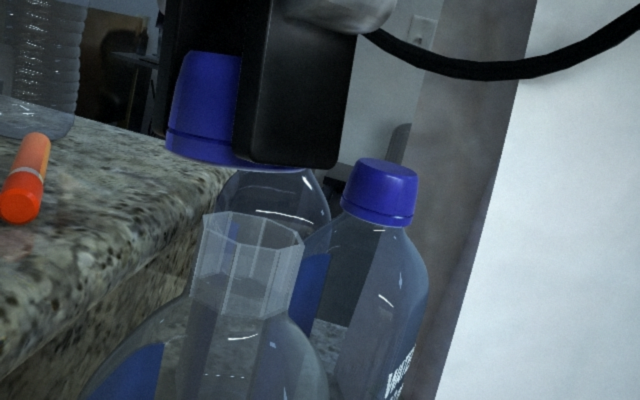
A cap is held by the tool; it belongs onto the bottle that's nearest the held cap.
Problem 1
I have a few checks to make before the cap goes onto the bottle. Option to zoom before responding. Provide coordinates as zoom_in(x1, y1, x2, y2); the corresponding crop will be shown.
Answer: zoom_in(100, 20, 440, 360)
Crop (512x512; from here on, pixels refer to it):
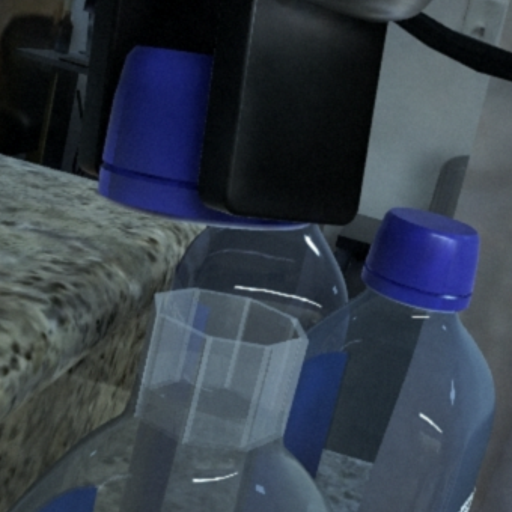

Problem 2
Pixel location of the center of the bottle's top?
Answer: [230, 316]

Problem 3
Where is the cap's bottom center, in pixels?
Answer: [208, 209]

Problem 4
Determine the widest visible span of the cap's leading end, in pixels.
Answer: 221

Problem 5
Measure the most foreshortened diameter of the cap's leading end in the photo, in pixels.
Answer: 31

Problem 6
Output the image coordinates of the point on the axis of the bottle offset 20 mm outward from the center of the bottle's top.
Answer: [260, 196]

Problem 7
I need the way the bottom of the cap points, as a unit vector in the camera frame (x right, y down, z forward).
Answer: [-0.15, 0.97, 0.19]

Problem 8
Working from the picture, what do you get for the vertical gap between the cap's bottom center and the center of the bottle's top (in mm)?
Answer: 17.7

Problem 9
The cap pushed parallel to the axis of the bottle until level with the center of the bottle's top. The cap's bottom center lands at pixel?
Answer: [182, 322]

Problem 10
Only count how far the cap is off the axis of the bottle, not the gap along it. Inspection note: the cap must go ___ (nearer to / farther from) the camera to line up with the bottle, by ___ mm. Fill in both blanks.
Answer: Farther from, 8.2 mm

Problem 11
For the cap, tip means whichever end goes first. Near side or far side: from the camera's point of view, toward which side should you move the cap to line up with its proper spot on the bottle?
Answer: Far side

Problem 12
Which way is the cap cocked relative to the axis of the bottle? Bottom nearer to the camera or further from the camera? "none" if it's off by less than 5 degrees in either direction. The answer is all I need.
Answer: none

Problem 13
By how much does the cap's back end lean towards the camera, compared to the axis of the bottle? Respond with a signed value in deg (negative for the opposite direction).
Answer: -3

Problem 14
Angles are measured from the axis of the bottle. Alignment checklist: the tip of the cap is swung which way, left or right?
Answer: right

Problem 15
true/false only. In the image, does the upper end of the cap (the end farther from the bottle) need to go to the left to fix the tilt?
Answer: false
